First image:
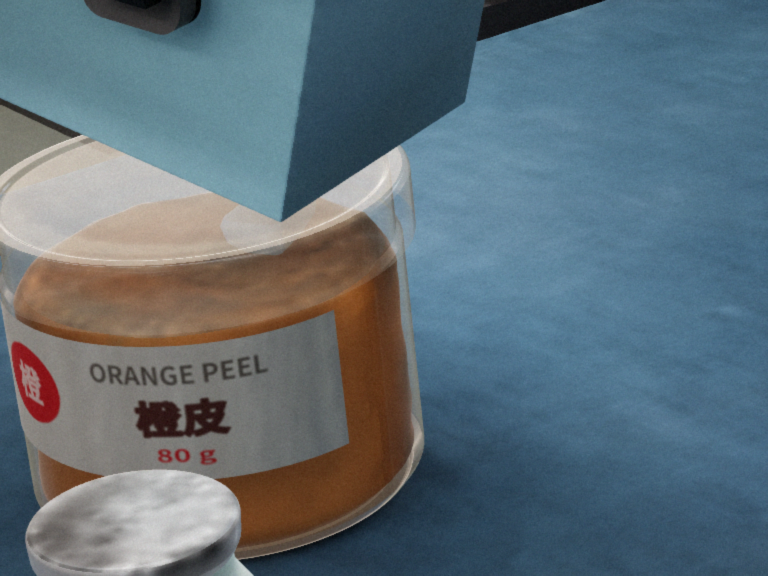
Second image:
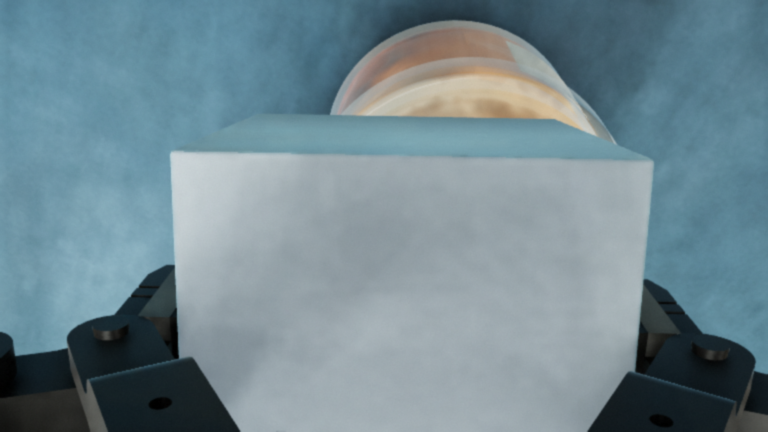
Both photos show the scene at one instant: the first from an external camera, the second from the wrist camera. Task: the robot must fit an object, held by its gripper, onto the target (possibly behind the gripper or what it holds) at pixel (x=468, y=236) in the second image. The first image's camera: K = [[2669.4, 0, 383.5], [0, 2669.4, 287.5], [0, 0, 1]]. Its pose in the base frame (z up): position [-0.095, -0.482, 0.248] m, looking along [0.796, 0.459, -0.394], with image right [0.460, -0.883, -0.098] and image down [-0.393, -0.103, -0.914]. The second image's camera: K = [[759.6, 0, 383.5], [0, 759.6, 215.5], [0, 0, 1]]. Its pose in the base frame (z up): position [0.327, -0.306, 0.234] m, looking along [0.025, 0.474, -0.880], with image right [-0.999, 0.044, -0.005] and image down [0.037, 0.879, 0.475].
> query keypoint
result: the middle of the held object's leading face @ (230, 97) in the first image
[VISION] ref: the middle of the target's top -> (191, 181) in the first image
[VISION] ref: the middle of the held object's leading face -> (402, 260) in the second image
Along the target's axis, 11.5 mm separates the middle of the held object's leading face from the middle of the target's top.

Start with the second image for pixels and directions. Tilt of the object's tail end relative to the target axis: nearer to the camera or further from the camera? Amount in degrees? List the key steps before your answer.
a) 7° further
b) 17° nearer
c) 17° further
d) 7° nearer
If it were straight, the object would be seen about 32° from end-on
It's seen about 15° from end-on
Its tail end leans 32 - 15 = 17° nearer to the camera, so its leading end points further from the camera
So: b
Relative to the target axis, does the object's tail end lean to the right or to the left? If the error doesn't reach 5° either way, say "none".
none
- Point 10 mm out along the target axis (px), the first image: (184, 133)
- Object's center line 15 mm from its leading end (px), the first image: (239, 29)
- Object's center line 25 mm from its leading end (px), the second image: (403, 291)
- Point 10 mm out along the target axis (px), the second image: (471, 256)
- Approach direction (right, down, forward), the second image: [0.00, -0.48, 0.88]
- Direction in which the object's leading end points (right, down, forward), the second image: [0.02, -0.21, 0.98]
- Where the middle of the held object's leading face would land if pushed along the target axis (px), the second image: (402, 236)
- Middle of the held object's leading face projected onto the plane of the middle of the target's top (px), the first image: (237, 151)
